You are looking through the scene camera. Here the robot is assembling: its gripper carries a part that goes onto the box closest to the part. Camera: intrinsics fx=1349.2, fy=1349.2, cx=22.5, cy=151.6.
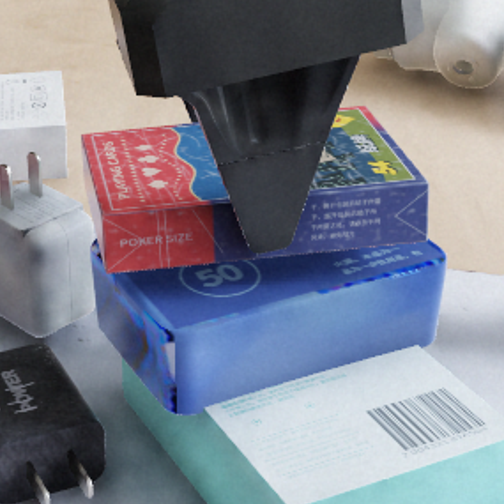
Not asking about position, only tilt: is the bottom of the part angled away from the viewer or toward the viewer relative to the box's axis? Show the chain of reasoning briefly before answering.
If it were straight, the part would be seen about 62° from end-on
It's seen about 65° from end-on
Its upper end leans 65 - 62 = 3° away from the viewer, so its bottom points toward the viewer
Final answer: Toward

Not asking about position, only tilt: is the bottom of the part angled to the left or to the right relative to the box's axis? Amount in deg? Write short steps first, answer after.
Bottom at (244, 213)
10 mm back along its center line: (244, 182)
If it were straight, that would be at (245, 182)
The difference has a component of 1.0 px to the left
At about 3.5 px/mm, that's 1.0 / 3.5 = 0.3 mm
Its upper end leans asin(0.3 / 10) = 2° that way, so its bottom points to the right
Final answer: Right, 2 degrees

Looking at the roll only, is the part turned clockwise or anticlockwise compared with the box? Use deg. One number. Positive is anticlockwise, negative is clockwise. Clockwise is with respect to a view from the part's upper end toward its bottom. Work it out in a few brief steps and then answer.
Across its bottom, its midline runs from (94, 228) to (394, 198)
Matched to the box, that would run from (106, 247) to (374, 180)
So it's rolled about 17° clockwise
Final answer: -17

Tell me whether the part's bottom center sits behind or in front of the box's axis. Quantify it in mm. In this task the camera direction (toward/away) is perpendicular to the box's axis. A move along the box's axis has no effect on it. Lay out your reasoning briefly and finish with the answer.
Bottom at (244, 213), box at (264, 246)
Gap along the axis ≈ 8.2 mm
Pushed straight on, it lands at (244, 237)
Its miss has a component of 8.5 px away from the viewer
Scale that way ≈ 1.68 px/mm
Offset = 8.5 / 1.68 = 5.1 mm
Final answer: Behind, 5.1 mm
